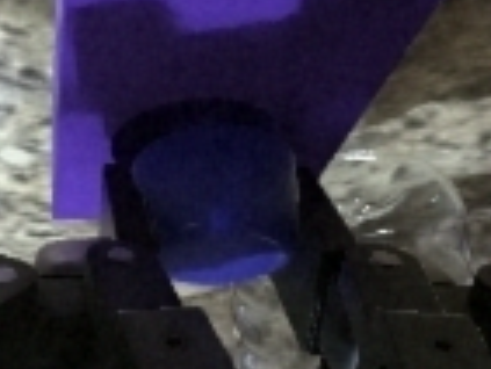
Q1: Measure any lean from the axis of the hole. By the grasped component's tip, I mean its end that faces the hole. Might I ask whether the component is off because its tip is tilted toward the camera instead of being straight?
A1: No
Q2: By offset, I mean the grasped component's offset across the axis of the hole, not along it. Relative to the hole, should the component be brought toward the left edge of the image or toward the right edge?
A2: It should be brought toward the left edge.
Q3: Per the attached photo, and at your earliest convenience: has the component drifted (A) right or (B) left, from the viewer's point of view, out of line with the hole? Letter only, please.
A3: A
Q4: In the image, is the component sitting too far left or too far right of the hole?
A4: Right
